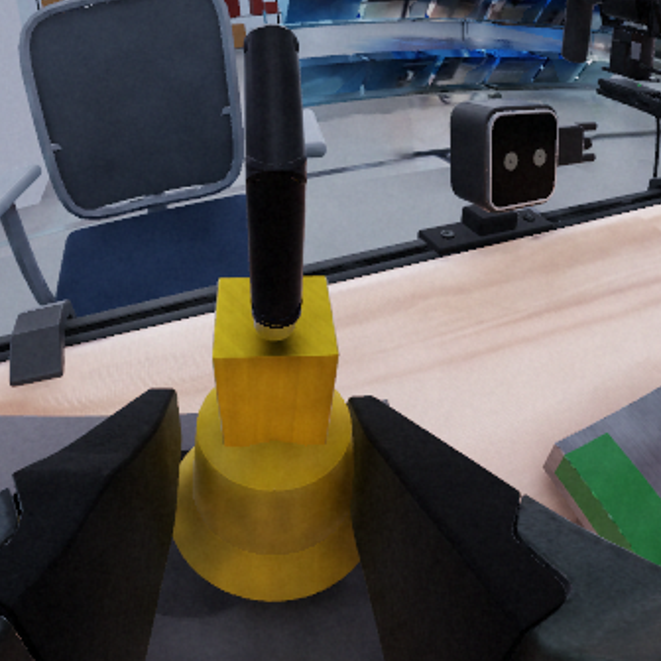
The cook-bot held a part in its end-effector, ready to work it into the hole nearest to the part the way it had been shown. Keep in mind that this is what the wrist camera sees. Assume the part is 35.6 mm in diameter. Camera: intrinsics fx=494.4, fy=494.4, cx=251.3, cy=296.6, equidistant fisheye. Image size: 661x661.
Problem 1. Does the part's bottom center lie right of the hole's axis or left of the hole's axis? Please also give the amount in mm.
Right, 15.5 mm
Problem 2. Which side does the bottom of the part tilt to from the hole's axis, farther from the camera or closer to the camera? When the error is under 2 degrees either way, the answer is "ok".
Farther
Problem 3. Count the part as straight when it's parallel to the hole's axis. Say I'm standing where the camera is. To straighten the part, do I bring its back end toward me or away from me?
Away
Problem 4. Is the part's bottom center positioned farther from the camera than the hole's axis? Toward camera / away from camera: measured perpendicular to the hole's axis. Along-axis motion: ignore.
No
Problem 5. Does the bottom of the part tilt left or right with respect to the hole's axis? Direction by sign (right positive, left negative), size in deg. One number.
-3
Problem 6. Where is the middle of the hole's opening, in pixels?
[189, 525]
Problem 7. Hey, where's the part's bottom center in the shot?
[273, 500]
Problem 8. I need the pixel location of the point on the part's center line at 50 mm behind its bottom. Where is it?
[273, 256]
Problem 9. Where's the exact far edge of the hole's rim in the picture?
[173, 452]
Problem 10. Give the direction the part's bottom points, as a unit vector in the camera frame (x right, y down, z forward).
[0.03, 0.76, 0.65]
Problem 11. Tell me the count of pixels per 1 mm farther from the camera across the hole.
4.5
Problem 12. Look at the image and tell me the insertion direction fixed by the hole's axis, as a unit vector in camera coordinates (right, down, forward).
[0.11, 0.81, 0.57]
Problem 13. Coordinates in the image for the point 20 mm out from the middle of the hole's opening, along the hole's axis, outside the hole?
[163, 465]
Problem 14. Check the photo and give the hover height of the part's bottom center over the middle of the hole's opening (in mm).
8.9 mm
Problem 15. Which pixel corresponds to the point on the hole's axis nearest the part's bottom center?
[178, 501]
